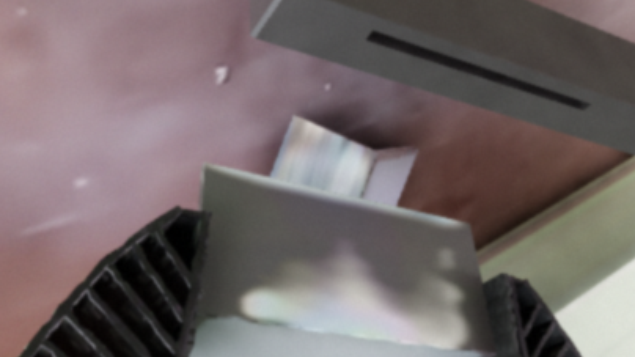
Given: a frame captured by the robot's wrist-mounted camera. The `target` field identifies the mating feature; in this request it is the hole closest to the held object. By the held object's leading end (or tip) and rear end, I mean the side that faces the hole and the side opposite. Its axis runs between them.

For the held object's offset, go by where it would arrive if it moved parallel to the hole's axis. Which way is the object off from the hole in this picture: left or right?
left
